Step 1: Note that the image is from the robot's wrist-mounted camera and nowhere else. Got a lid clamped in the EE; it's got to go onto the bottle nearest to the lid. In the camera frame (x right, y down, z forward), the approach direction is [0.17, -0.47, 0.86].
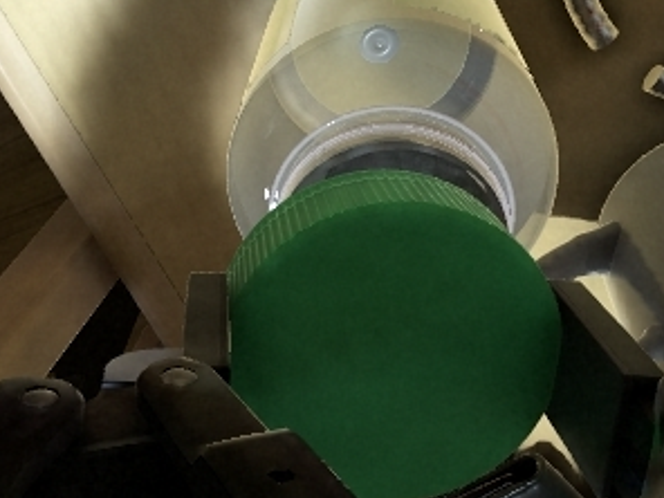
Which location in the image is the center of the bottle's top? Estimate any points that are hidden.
(390, 245)
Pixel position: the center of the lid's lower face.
(372, 317)
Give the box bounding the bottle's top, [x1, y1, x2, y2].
[276, 140, 509, 339]
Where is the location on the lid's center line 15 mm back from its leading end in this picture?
(387, 354)
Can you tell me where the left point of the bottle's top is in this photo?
(275, 249)
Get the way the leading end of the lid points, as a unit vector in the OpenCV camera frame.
[0.02, -0.35, 0.94]
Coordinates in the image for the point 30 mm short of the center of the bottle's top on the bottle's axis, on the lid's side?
(394, 324)
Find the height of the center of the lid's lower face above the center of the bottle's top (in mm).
25.6 mm
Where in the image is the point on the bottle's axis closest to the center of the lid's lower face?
(393, 311)
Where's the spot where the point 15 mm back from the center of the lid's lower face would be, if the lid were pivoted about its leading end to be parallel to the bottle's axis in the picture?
(372, 364)
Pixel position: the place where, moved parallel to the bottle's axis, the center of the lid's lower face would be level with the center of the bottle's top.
(371, 251)
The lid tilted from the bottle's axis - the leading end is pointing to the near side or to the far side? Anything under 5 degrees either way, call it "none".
far side
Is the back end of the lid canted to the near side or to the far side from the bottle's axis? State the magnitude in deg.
near side, 7.5 degrees
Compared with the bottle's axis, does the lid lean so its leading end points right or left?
left
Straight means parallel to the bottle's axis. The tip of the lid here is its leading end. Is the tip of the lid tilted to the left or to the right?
The tip is tilted to the left.
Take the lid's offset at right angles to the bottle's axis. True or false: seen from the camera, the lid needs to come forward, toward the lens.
True
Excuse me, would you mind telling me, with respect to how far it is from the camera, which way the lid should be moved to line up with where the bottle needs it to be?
Nearer the camera
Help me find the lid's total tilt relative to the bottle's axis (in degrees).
12.1 degrees
